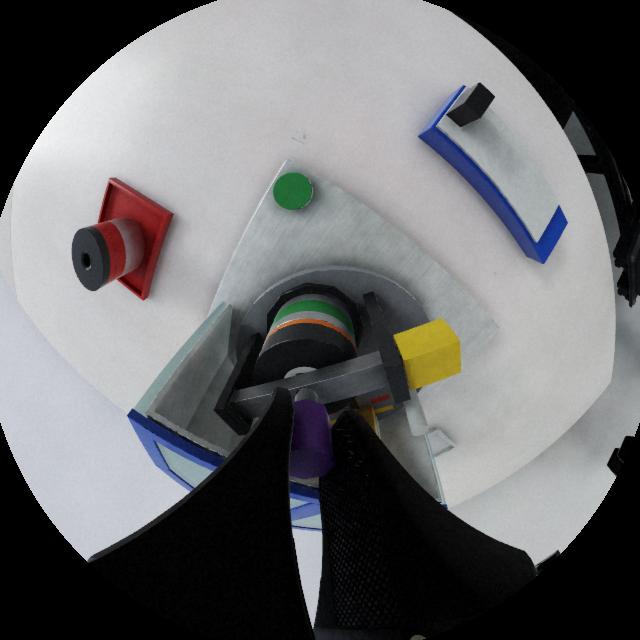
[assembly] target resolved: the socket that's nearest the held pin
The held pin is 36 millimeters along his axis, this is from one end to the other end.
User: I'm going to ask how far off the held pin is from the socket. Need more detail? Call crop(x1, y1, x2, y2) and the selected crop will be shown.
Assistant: crop(220, 360, 360, 500)
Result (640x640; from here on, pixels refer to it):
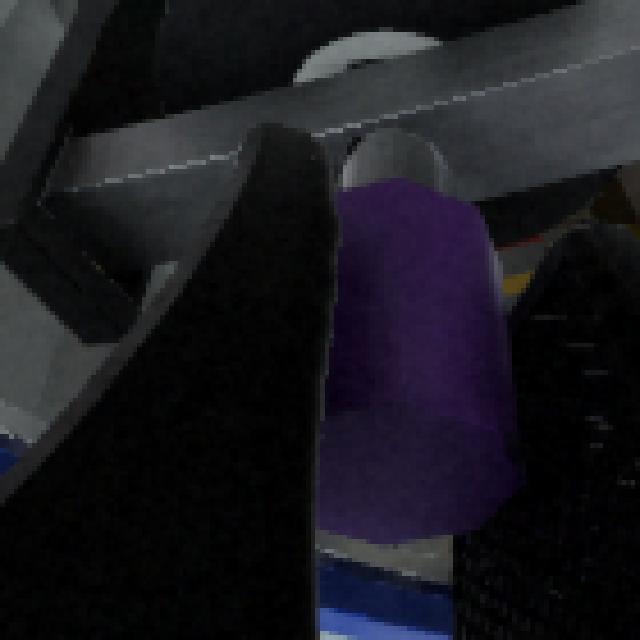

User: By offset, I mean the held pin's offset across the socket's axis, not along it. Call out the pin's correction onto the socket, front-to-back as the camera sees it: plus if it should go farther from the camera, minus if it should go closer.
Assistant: +7 mm

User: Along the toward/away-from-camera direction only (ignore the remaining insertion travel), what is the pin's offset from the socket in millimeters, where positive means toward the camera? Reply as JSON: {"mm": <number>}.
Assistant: {"mm": 7}

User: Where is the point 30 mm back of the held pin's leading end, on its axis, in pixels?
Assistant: (390, 412)

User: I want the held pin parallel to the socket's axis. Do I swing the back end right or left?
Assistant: Left

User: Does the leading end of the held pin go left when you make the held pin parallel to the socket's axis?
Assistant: No

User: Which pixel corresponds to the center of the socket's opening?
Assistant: (390, 173)

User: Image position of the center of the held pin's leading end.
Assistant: (392, 151)

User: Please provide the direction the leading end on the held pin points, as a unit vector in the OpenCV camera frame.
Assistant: [-0.04, -0.33, 0.94]

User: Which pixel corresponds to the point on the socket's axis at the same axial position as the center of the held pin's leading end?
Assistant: (386, 202)

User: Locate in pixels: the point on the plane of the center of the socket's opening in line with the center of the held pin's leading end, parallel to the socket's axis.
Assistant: (396, 121)

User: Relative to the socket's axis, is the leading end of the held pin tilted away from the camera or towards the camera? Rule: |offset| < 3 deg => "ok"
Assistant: Away

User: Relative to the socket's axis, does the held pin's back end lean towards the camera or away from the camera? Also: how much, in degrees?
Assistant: Towards, 10 deg

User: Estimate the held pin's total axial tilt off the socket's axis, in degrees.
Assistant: 10 deg
